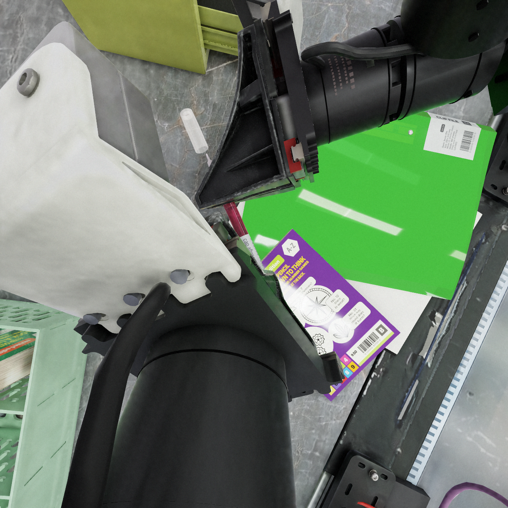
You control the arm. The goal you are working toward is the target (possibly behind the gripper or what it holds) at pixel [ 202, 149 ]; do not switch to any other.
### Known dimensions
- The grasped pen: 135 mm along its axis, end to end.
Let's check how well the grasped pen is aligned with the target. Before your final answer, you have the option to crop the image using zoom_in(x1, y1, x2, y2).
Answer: zoom_in(170, 100, 270, 200)
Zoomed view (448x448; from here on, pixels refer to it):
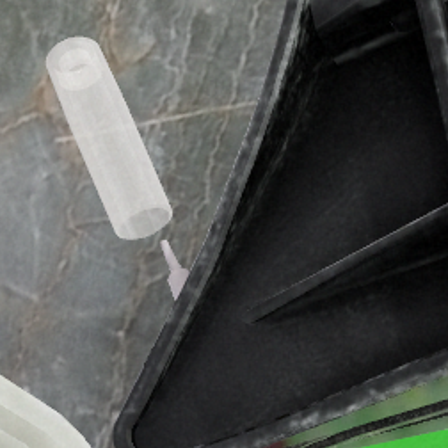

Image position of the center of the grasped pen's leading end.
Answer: (163, 241)

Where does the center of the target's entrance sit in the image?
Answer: (144, 223)

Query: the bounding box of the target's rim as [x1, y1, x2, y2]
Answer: [119, 207, 169, 238]

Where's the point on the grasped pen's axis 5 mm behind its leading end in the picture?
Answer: (174, 265)

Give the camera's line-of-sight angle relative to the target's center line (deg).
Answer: 65

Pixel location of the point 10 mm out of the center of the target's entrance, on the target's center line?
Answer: (165, 272)

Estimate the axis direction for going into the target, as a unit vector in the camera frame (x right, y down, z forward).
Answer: [-0.40, -0.92, 0.00]

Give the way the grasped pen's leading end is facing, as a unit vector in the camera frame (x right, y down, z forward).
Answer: [-0.41, -0.91, 0.02]

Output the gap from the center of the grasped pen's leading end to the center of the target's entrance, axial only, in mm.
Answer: 4.1

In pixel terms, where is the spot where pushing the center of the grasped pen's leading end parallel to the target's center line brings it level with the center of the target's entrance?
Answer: (154, 221)

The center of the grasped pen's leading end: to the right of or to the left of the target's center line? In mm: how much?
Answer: 1.9 mm right

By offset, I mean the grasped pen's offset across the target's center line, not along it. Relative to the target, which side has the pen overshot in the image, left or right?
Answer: Right

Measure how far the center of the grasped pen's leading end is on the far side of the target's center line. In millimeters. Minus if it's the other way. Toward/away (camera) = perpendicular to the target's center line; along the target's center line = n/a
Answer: 1.0
